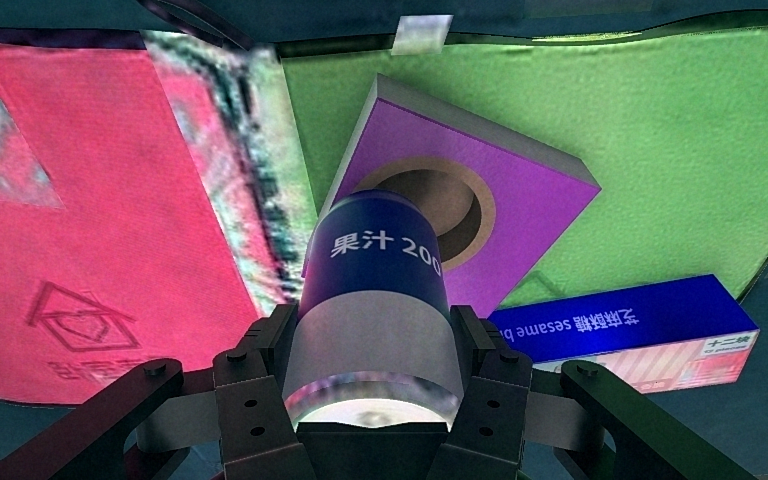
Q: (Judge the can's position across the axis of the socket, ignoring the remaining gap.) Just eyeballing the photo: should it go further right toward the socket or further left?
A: It should go further right.
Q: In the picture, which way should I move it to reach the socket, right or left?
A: right
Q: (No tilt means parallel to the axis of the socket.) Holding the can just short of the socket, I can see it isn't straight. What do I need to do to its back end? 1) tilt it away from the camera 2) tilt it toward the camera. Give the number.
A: 1
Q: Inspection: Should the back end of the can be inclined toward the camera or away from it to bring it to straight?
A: The back end should be inclined 2° away from the camera.
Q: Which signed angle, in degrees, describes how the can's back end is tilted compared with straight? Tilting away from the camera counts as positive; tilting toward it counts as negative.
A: -2°
